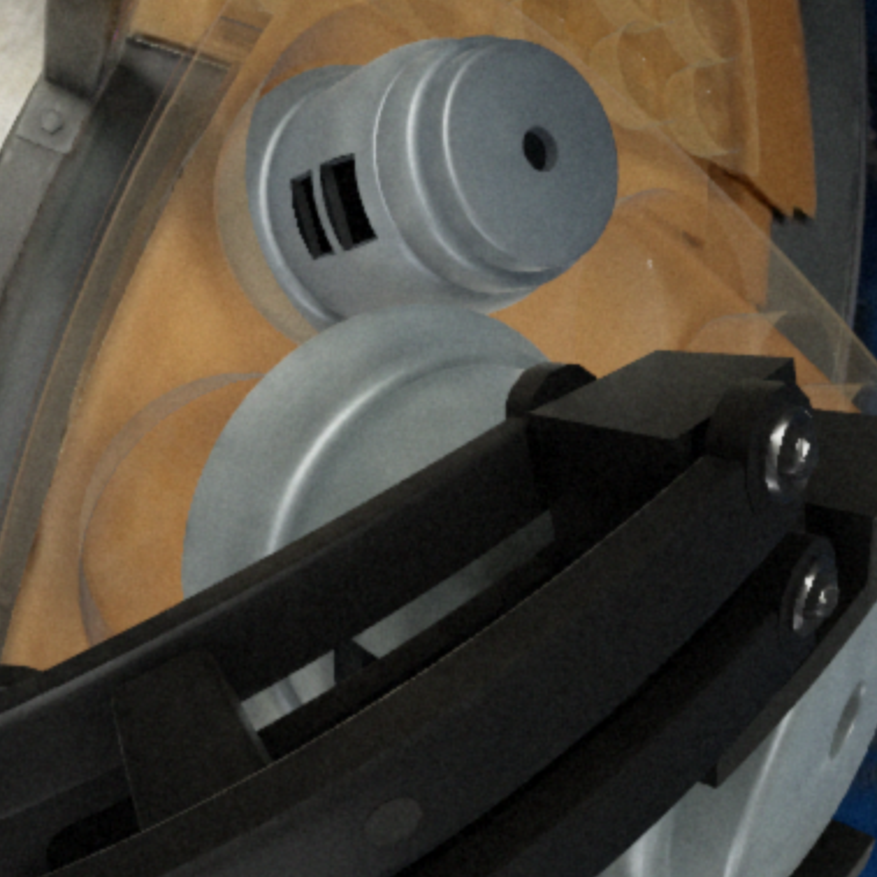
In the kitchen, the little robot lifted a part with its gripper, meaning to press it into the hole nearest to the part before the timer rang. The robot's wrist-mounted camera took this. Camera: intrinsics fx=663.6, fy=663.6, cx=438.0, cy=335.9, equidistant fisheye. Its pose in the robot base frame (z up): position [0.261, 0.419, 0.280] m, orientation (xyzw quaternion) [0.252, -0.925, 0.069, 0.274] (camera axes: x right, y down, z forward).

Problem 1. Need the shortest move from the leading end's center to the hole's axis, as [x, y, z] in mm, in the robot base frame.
[0.7, 22.0, 0.0]

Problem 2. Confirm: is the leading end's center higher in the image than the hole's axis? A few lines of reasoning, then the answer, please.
Leading end at (419, 549), hole at (296, 587)
Gap along the axis ≈ 35.8 mm
Pushed straight in, it lands at (340, 506)
Its miss has a component of 74.2 px toward the top of the picture
Scale that way ≈ 4.0 px/mm
Offset = 74.2 / 4.0 = 18.6 mm
Answer: yes

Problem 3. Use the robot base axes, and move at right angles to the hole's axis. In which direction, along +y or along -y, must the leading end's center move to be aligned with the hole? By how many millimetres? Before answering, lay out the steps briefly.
Move right ≈ -11.9 mm, along [-0.86, -0.51, 0.00]
Move toward the bottom of the picture ≈ 18.6 mm, along [-0.51, 0.86, 0.00]
y: -11.9 × -0.51 + 18.6 × 0.86 = 22.1 mm
Answer: 22.1 mm +y

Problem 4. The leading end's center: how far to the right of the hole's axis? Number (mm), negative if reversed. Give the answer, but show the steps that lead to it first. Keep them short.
Leading end at (419, 549), hole at (296, 587)
Gap along the axis ≈ 35.8 mm
Pushed straight in, it lands at (340, 506)
Its miss has a component of 47.3 px right
Scale that way ≈ 3.98 px/mm
Offset = 47.3 / 3.98 = 11.9 mm
Answer: 11.9

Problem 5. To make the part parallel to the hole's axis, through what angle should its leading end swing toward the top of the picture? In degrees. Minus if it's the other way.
-1

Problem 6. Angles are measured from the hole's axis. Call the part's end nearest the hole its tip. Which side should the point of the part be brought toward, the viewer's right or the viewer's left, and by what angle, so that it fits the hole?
The viewer's right, 4°

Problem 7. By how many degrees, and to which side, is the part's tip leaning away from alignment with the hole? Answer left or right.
4 degrees, left

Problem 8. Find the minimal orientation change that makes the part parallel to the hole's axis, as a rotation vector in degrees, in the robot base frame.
[-1, 4, 0]
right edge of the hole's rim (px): (474, 552)
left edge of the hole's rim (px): (78, 615)
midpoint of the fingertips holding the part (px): (849, 699)
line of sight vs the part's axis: 40°
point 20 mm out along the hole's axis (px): (331, 619)
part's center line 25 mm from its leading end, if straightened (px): (501, 590)
